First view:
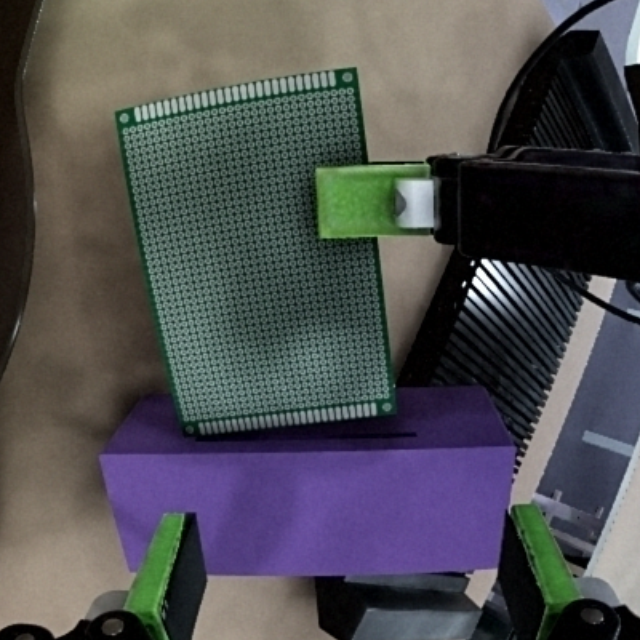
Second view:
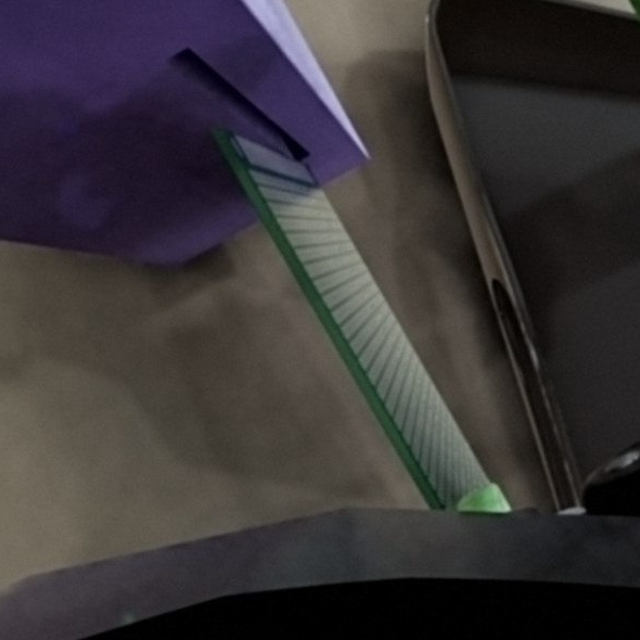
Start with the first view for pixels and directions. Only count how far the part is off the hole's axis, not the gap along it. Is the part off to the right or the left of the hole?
It's off to the left.
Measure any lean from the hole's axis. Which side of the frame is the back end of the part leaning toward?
Left
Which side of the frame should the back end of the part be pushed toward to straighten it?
Right
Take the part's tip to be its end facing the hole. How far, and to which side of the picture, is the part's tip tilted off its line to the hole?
6° to the right
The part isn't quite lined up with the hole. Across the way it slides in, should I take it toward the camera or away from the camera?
toward
